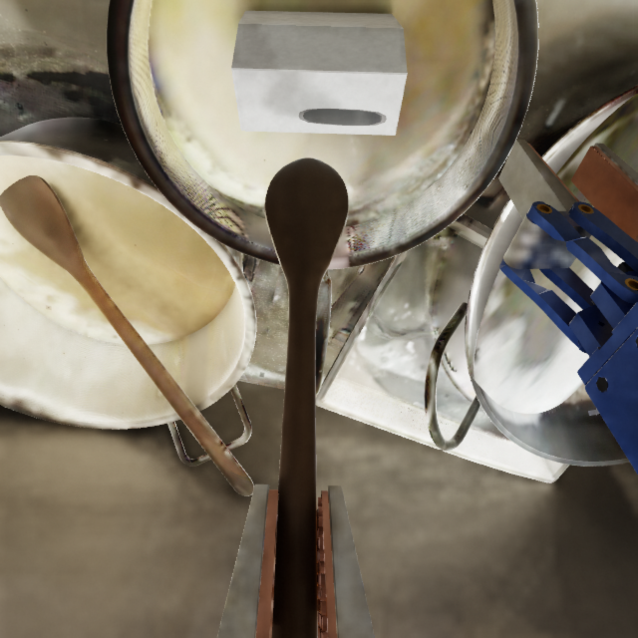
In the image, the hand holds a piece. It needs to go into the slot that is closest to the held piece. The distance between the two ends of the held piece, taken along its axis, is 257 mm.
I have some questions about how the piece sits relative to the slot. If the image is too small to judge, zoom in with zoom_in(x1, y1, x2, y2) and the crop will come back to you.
zoom_in(70, 70, 430, 430)
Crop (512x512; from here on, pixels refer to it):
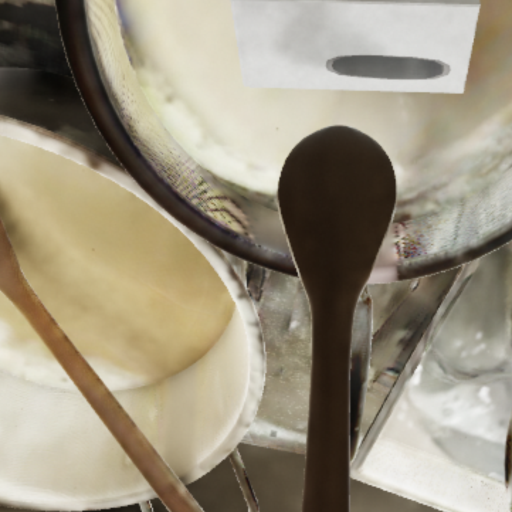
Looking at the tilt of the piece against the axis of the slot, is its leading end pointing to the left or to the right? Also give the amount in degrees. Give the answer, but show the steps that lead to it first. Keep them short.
Leading end at (339, 129)
50 mm back along its center line: (336, 240)
If it were straight, that would be at (334, 249)
The difference has a component of 2.9 px to the right
At about 3.27 px/mm, that's 2.9 / 3.27 = 0.9 mm
Its tail end leans asin(0.9 / 50) = 1° that way, so its leading end points to the left
=> left, 1°
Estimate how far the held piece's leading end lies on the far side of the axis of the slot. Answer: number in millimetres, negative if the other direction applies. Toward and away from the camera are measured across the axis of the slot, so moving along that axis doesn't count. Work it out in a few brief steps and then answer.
Leading end at (339, 129), slot at (388, 67)
Gap along the axis ≈ 27.4 mm
Pushed straight in, it lands at (342, 72)
Its miss has a component of 6.0 px further from the camera
Scale that way ≈ 2.28 px/mm
Offset = 6.0 / 2.28 = 2.6 mm
=> 2.6
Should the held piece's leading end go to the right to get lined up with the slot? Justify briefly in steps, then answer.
Leading end at (339, 129), slot at (388, 67)
Gap along the axis ≈ 27.4 mm
Pushed straight in, it lands at (342, 72)
Its miss has a component of 45.7 px to the left
Scale that way ≈ 2.8 px/mm
Offset = 45.7 / 2.8 = 16.3 mm
=> yes
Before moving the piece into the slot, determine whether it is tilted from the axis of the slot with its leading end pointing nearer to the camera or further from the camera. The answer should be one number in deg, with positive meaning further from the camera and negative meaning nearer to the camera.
5
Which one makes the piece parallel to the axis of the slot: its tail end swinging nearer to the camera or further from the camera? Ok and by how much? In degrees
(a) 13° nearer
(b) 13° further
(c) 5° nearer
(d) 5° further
d
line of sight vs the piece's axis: 40°
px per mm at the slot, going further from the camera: 2.3
